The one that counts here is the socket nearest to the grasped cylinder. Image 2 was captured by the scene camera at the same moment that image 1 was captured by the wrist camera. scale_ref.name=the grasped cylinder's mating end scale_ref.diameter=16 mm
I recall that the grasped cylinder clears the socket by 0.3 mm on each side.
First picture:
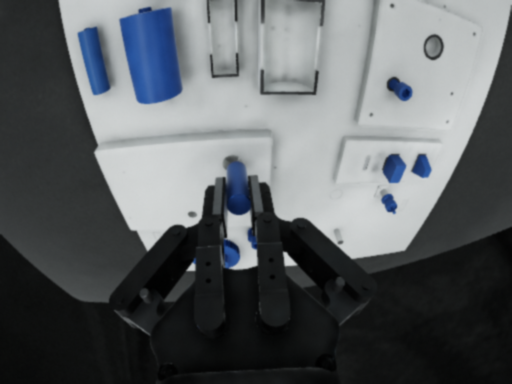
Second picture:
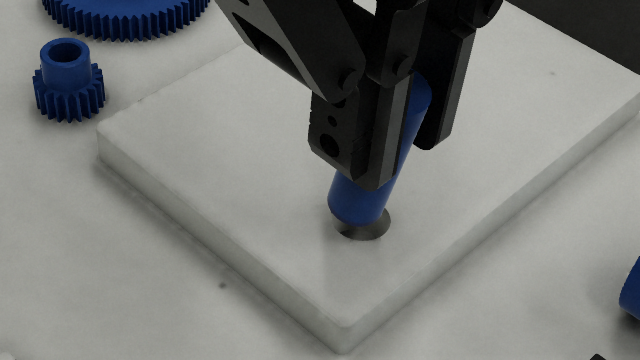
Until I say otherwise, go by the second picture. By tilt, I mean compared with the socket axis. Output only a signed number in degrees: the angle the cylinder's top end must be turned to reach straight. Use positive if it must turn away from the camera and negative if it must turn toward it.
8
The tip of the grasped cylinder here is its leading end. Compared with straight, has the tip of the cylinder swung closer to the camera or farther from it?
farther
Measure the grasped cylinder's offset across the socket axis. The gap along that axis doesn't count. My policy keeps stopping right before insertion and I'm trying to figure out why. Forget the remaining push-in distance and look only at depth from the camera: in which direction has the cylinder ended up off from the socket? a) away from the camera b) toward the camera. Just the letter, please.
b
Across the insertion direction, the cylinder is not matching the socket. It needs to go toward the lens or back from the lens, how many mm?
Back from the lens, 2.1 mm.
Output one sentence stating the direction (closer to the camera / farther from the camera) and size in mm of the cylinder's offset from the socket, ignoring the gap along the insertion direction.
The cylinder is 2.1 mm closer to the camera.
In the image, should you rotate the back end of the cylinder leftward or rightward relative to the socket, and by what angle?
Leftward, 9°
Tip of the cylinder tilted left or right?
Left
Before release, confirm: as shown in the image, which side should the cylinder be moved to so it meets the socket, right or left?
Right
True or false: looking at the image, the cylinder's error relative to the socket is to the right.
False
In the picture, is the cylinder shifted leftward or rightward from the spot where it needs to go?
It's shifted leftward.
